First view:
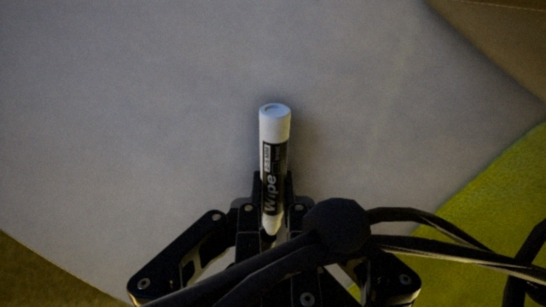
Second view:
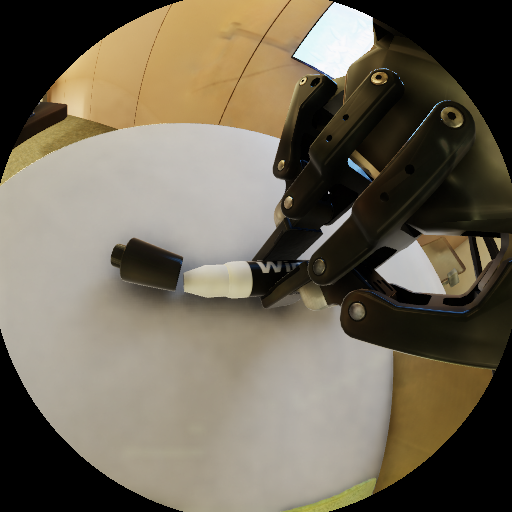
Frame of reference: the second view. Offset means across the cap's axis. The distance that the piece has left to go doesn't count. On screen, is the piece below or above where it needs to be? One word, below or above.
below

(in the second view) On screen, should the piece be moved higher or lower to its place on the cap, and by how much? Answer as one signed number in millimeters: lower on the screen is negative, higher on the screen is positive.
+2.8 mm

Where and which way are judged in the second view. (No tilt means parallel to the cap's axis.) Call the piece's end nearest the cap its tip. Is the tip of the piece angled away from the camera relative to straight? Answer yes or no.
no

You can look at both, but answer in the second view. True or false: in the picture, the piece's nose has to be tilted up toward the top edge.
True

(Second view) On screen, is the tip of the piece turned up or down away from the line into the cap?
down
